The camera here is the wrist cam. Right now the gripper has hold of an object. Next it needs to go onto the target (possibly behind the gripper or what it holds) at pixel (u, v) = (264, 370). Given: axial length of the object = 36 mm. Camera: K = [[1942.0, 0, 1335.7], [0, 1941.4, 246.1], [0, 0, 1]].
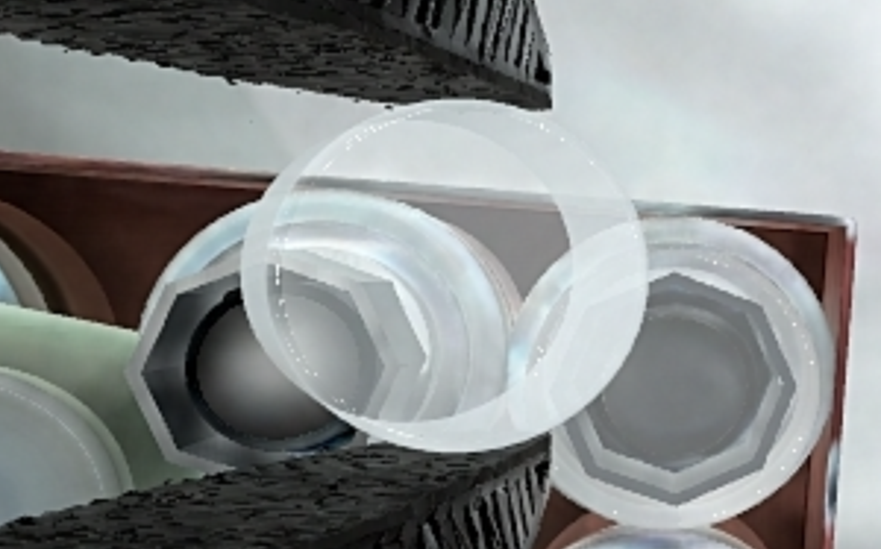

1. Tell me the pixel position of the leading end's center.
(413, 271)
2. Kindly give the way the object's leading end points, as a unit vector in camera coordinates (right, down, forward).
[-0.54, 0.00, 0.84]
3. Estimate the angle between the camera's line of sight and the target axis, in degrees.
10
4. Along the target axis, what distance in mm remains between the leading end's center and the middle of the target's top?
Hard to tell from nearly end-on: roughly 0 to 22 mm. A look from the side would help.
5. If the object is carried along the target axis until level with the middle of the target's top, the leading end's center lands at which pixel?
(426, 271)
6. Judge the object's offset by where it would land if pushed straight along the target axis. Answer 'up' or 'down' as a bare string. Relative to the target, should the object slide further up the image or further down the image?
down
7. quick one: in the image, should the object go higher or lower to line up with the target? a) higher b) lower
b
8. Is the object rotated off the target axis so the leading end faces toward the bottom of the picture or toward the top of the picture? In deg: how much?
1° up
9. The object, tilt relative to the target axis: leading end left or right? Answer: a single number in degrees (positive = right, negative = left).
-13
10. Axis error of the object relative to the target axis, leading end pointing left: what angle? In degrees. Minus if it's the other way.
13
